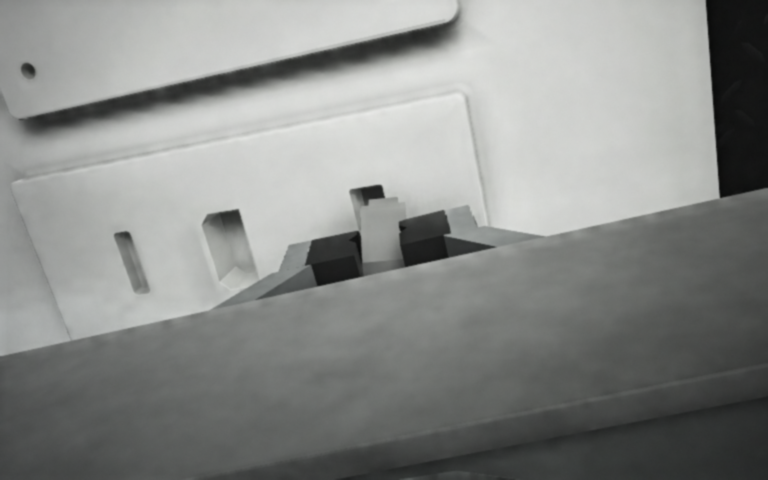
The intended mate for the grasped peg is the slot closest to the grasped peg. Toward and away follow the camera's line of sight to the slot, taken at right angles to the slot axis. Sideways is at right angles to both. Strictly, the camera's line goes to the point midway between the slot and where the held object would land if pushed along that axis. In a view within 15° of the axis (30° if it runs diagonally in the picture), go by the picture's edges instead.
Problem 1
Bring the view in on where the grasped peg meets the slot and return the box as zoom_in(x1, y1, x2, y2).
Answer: zoom_in(320, 140, 510, 330)
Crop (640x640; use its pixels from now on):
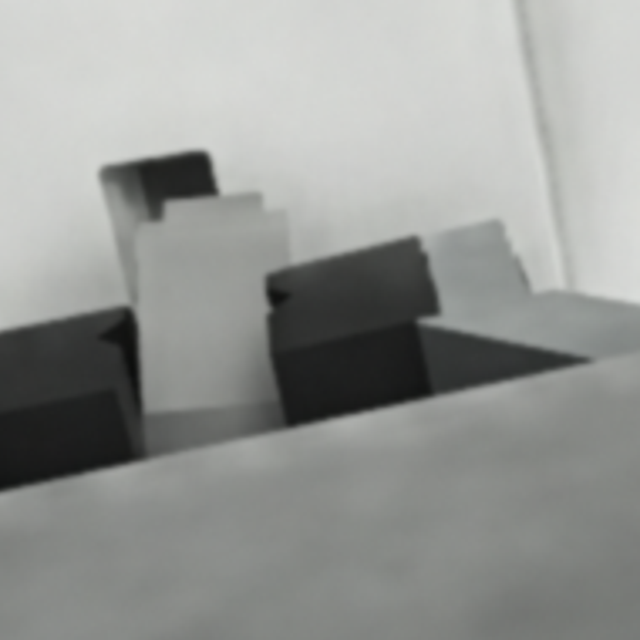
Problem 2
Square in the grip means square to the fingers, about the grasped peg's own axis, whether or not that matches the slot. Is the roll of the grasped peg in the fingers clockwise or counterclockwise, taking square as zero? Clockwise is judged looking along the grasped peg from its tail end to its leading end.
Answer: Clockwise
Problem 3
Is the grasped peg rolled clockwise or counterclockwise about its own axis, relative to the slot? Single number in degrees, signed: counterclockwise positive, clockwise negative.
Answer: -7
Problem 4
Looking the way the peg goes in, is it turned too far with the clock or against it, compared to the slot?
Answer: With it
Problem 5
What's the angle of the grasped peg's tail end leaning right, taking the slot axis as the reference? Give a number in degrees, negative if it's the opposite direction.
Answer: 10
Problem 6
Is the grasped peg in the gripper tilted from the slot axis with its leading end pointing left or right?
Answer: Left
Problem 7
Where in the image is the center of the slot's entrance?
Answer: (185, 302)
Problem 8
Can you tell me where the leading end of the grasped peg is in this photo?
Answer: (226, 325)
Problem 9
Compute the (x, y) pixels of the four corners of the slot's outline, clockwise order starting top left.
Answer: (96, 168), (208, 149), (272, 433), (163, 447)
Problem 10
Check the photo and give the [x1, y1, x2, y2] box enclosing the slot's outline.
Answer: [96, 149, 272, 447]
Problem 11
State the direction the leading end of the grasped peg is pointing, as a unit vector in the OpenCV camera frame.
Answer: [0.00, -0.35, 0.94]
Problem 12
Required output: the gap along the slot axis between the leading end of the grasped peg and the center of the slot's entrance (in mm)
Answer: 3.3
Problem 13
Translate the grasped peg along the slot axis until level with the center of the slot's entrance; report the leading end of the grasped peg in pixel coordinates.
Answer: (235, 308)
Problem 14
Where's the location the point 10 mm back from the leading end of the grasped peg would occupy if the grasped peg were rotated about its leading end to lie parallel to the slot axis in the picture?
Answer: (196, 378)
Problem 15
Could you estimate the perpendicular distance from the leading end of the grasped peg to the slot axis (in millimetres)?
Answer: 3.5
